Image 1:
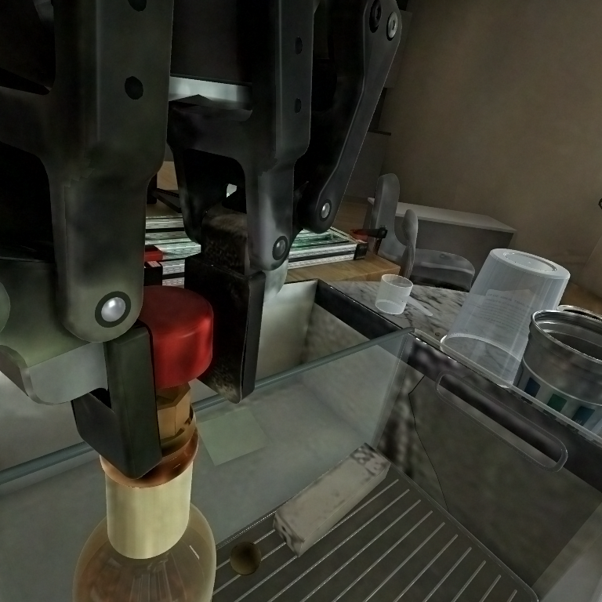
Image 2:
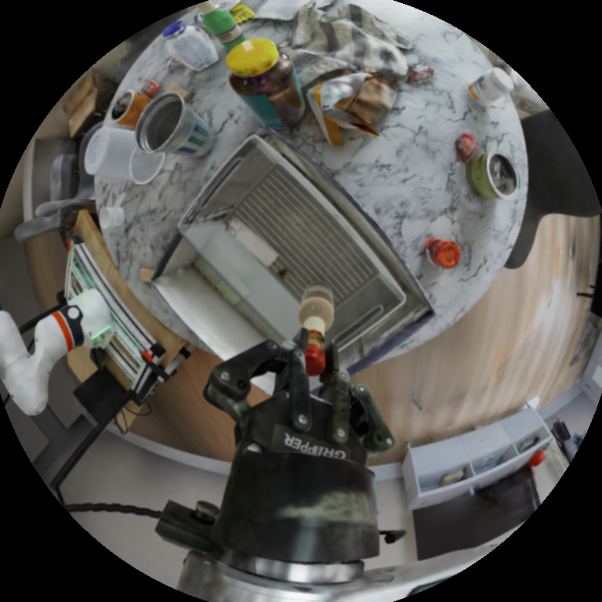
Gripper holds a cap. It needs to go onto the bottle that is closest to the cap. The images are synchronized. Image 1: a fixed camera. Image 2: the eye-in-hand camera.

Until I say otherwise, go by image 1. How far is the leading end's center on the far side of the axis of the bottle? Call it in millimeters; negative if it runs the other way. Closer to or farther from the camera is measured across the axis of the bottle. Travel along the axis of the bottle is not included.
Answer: -3.2

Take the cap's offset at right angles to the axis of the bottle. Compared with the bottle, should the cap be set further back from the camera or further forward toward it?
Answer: Further back

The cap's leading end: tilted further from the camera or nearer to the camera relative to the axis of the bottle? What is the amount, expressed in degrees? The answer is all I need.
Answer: Further, 0.7°
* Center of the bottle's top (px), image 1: (151, 386)
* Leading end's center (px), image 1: (161, 355)
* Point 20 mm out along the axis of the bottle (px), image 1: (151, 322)
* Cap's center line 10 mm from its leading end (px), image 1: (159, 321)
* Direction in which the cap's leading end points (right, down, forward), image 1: [-0.14, 0.87, 0.47]
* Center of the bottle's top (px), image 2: (310, 351)
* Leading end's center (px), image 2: (311, 356)
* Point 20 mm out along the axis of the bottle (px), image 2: (308, 364)
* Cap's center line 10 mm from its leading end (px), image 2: (310, 363)
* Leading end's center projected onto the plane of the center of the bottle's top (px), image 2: (312, 349)
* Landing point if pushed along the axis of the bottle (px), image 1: (160, 394)

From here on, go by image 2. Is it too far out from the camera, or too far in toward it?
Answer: Too far in toward the camera, 3.4 mm.

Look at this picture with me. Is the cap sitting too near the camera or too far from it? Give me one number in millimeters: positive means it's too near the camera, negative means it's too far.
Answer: +3.4 mm
